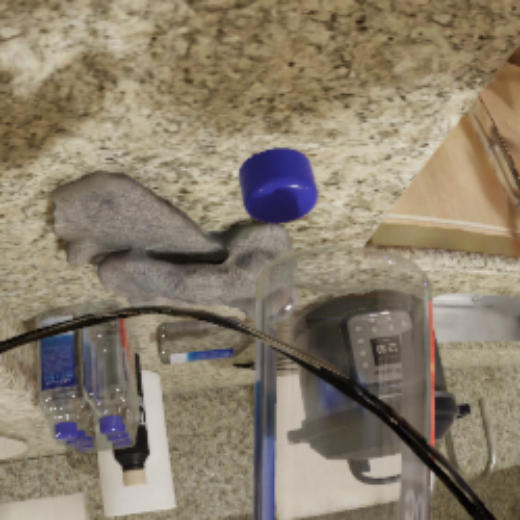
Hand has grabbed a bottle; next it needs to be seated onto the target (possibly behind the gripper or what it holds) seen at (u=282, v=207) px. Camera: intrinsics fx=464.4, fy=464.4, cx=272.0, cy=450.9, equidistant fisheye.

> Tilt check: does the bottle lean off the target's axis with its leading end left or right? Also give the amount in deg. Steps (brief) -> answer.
Leading end at (341, 270)
50 mm back along its center line: (342, 402)
If it were straight, that would be at (368, 399)
The difference has a component of 25.9 px left
At about 2.82 px/mm, that's 25.9 / 2.82 = 9.2 mm
Its back end leans asin(9.2 / 50) = 11° that way, so its leading end points right
Answer: Right, 11°

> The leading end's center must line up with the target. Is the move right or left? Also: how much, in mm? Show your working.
Leading end at (341, 270), target at (282, 207)
Gap along the axis ≈ 34.0 mm
Pushed straight on, it lands at (323, 199)
Its miss has a component of 42.1 px right
Scale that way ≈ 2.48 px/mm
Offset = 42.1 / 2.48 = 17.0 mm
Answer: Left, 17.0 mm

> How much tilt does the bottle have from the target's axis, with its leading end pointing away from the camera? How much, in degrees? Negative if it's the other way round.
-5

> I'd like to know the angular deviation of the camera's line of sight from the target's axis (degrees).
55°

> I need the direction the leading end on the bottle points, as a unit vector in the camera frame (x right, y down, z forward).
[0.01, -1.00, -0.02]

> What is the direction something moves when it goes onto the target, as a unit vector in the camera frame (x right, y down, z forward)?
[-0.15, -0.98, 0.10]

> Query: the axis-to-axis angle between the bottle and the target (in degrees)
12°
